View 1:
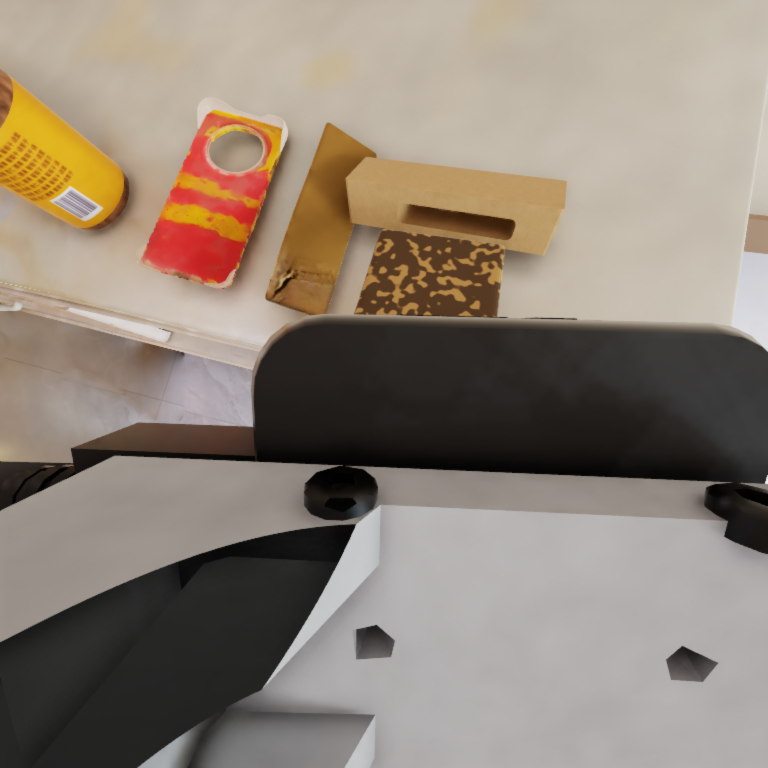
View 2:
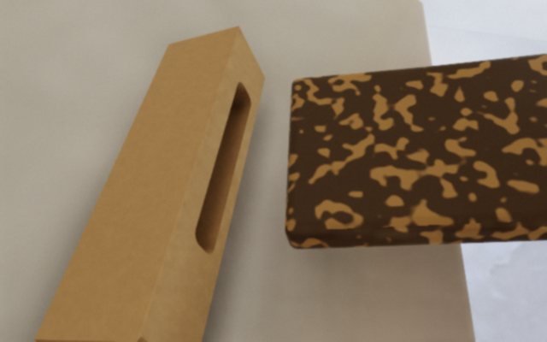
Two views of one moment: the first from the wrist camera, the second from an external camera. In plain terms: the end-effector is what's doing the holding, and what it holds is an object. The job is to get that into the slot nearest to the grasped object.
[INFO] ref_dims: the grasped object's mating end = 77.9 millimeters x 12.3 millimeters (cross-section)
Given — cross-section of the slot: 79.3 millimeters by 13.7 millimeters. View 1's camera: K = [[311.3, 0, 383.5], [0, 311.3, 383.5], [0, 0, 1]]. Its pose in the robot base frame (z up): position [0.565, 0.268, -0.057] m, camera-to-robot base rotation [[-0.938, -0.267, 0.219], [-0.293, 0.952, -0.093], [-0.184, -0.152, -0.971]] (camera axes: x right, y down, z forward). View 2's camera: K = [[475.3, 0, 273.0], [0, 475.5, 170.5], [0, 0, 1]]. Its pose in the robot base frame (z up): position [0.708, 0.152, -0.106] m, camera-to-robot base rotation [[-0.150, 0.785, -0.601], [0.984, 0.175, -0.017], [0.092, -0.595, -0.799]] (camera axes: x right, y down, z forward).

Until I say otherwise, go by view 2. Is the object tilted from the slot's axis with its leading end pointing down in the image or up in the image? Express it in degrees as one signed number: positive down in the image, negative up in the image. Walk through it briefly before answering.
Leading end at (289, 153)
50 mm back along its center line: (430, 143)
If it were straight, that would be at (431, 133)
The difference has a component of 10.6 px down in the image
At about 2.96 px/mm, that's 10.6 / 2.96 = 3.6 mm
Its back end leans asin(3.6 / 50) = 4° that way, so its leading end points up in the image
=> -4
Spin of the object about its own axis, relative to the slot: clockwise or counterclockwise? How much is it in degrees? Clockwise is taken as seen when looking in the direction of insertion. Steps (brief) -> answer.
Across its leading end, its midline runs from (284, 240) to (292, 87)
Matched to the slot, that would run from (285, 243) to (291, 84)
So it's rolled about 3° clockwise
=> 3° clockwise
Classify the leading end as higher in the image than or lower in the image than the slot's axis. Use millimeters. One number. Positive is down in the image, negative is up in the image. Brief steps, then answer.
Leading end at (289, 153), slot at (227, 159)
Gap along the axis ≈ 26.3 mm
Pushed straight in, it lands at (225, 162)
Its miss has a component of 2.8 px down in the image
Scale that way ≈ 2.58 px/mm
Offset = 2.8 / 2.58 = 1.1 mm
=> 1.1
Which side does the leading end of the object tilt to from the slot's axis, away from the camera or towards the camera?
towards
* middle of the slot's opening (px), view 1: (453, 221)
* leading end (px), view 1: (441, 241)
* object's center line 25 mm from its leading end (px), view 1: (434, 272)
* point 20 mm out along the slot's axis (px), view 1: (446, 237)
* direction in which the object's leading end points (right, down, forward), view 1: [0.23, -0.91, 0.36]
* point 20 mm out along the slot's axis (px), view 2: (274, 152)
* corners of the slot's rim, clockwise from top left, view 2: (239, 78), (252, 100), (211, 258), (192, 238)
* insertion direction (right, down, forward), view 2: [-0.92, 0.12, 0.38]
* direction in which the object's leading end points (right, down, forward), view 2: [-0.99, 0.06, 0.15]
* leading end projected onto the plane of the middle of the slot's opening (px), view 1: (450, 220)
